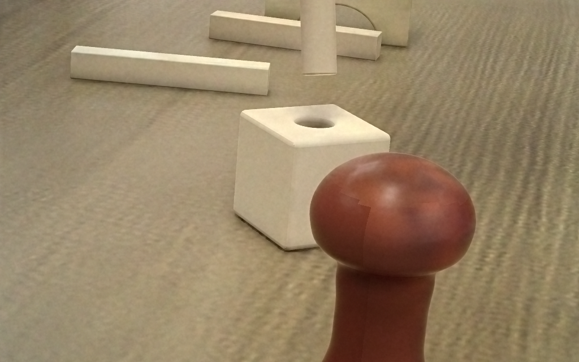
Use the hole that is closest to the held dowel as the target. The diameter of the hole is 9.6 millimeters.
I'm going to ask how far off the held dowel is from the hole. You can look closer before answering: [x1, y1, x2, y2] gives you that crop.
[200, 0, 410, 210]
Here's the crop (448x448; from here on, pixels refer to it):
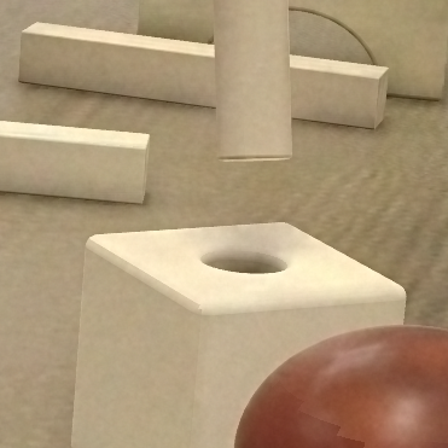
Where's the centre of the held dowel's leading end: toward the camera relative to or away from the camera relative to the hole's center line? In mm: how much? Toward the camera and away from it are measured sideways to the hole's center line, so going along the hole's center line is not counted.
toward, 0.2 mm
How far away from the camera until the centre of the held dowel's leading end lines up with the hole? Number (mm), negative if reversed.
0.2
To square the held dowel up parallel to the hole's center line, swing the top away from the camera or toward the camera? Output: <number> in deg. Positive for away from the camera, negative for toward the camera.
-16
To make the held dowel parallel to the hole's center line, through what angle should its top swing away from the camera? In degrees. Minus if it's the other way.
-16
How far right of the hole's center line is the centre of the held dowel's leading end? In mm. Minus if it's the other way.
0.2
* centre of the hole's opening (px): (244, 259)
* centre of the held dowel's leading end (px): (254, 159)
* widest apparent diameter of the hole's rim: 86 px
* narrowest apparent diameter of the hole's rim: 23 px
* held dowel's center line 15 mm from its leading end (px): (251, 32)
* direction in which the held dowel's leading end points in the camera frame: [0.03, 1.00, 0.04]
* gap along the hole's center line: 12.3 mm
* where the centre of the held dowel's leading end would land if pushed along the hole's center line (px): (245, 259)
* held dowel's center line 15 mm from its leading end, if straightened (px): (265, 35)
